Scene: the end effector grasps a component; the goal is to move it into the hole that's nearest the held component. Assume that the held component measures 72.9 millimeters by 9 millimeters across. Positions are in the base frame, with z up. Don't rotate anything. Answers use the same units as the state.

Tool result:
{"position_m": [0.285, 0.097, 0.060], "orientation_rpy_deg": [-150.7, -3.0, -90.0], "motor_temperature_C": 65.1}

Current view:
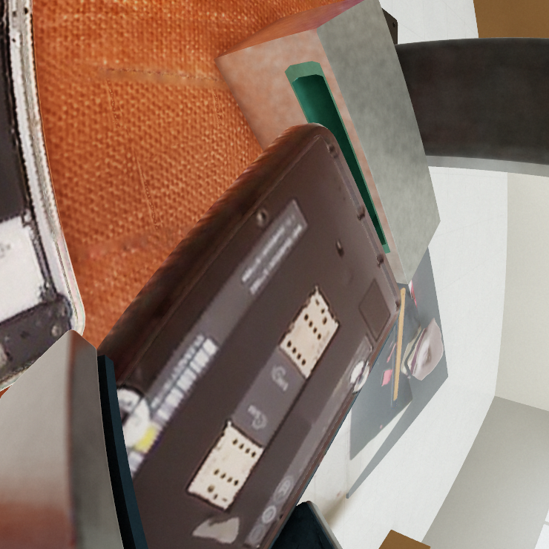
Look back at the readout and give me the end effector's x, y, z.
[0.285, 0.097, 0.060]
